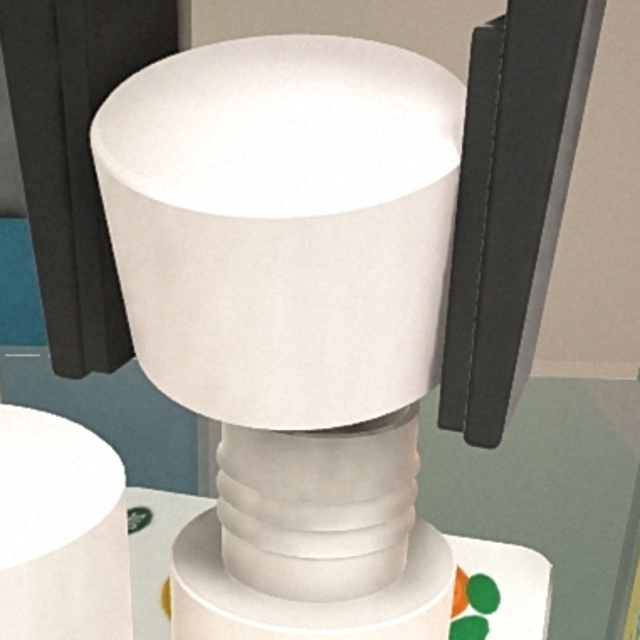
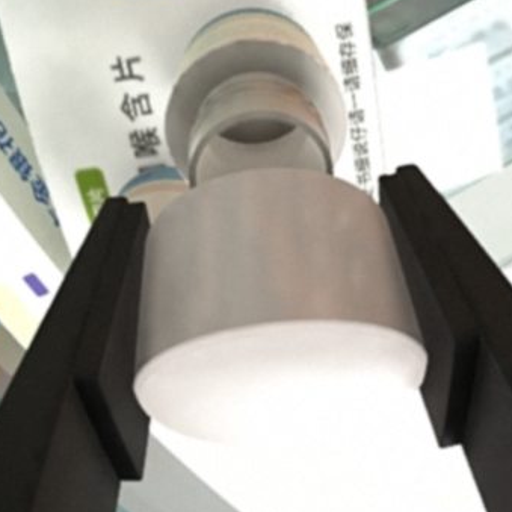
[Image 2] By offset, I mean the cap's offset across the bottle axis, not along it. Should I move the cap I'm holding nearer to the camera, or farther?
I should move it nearer.
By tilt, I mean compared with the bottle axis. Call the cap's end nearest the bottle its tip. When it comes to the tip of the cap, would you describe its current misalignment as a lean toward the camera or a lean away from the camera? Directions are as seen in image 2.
Toward
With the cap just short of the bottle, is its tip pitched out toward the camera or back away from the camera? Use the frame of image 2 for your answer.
Out toward the camera
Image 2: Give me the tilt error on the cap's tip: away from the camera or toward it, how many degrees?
Toward the camera, 17.6°
